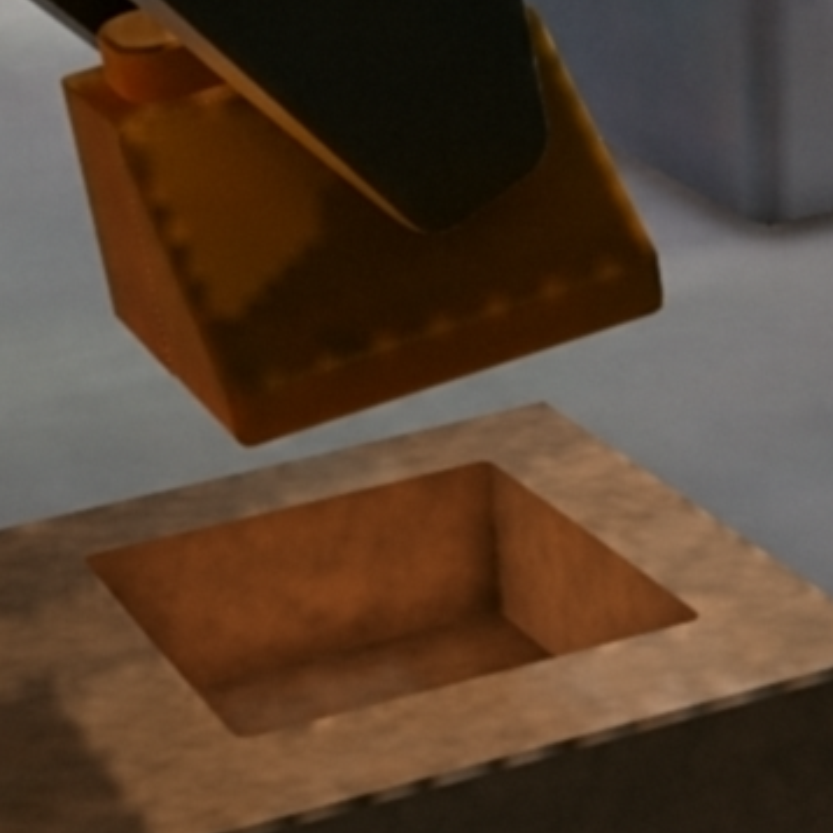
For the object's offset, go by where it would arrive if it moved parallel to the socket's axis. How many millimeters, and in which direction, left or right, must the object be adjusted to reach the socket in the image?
1.6 mm, left
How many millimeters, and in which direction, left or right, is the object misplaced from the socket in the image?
1.6 mm, right
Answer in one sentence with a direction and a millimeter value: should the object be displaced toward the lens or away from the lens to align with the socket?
It should be displaced 1.1 mm toward the lens.
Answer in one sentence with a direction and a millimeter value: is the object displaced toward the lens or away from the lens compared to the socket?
It is displaced 1.1 mm away from the lens.
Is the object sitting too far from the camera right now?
Yes
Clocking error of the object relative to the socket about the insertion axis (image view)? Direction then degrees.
CW 2 deg
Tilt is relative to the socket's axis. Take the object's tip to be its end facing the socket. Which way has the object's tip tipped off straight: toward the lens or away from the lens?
Away from the lens, by 3°.
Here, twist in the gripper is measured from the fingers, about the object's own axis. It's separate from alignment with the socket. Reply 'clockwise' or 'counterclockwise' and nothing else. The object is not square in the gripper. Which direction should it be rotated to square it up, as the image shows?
counterclockwise
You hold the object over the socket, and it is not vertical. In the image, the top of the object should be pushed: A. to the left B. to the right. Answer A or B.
B
